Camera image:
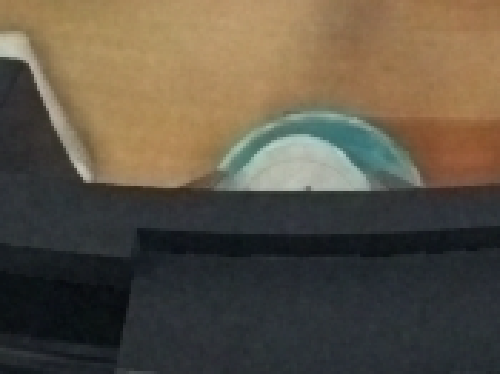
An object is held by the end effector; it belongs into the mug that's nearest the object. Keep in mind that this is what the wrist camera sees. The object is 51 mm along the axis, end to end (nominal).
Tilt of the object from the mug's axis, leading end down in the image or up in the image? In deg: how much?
Can't tell exactly from this view: probably between 56° up and 29° down. A closer look or another angle would help.
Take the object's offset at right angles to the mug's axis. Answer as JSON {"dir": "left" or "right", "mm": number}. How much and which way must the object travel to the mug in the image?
{"dir": "right", "mm": 4.3}
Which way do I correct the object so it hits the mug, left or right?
right
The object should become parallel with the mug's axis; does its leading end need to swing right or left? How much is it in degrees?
Can't tell exactly from this view: somewhere between 54° left and 26° right. I'd look again from closer, or from another side.
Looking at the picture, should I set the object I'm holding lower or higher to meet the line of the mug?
lower
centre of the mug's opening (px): (316, 220)
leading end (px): (299, 189)
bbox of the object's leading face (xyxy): [242, 135, 357, 243]
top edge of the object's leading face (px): (299, 134)
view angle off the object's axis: 7°
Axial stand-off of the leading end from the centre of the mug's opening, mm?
Can't tell exactly when looking along the axis: about 0 to 9 mm. A look from the side would help.
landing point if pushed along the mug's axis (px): (300, 189)
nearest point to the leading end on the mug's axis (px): (316, 220)
